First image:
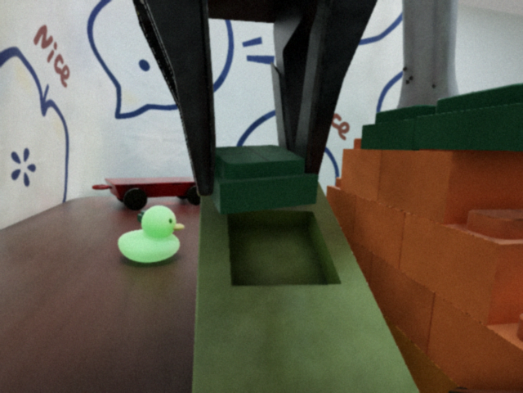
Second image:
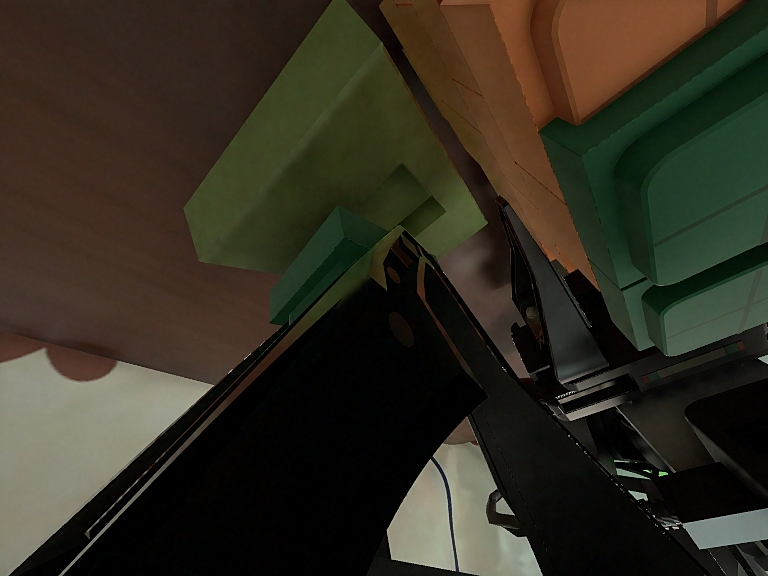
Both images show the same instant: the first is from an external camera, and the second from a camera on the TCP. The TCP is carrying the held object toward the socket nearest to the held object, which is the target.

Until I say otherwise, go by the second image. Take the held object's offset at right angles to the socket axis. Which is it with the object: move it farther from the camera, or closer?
Move it farther from the camera, 9 mm.
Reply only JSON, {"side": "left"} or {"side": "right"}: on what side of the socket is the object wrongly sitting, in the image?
{"side": "left"}
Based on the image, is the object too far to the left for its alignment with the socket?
Yes
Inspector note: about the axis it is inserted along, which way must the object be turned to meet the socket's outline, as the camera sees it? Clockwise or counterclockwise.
clockwise
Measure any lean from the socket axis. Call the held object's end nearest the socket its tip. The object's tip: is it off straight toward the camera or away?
Away, by 15°.
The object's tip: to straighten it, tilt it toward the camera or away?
Toward, by 15°.
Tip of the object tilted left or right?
Right
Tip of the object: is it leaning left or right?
Right.
